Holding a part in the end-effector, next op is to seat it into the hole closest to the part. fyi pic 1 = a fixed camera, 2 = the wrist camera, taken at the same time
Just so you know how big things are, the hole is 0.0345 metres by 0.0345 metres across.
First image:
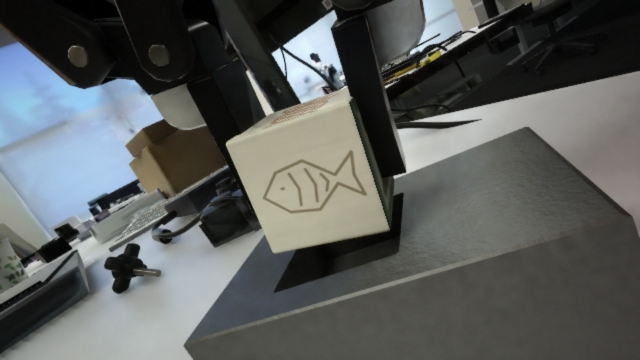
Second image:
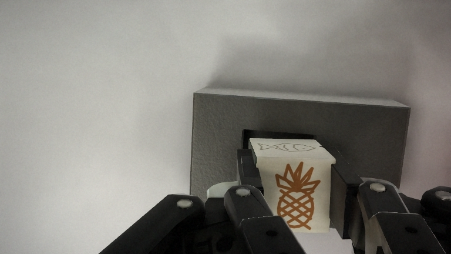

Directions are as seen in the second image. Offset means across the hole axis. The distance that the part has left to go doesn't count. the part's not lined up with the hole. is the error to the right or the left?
to the right
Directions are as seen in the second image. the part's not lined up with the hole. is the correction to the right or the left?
to the left
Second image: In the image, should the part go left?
Yes
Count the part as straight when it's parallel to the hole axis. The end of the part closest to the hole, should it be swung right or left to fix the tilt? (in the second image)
It should be swung right.
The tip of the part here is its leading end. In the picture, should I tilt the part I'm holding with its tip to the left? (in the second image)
No
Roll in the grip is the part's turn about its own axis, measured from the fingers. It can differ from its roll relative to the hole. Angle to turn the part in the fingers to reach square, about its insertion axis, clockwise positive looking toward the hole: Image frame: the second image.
-2°
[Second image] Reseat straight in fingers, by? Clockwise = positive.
-2°
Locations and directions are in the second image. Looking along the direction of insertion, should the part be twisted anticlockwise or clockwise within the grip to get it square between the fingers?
anticlockwise
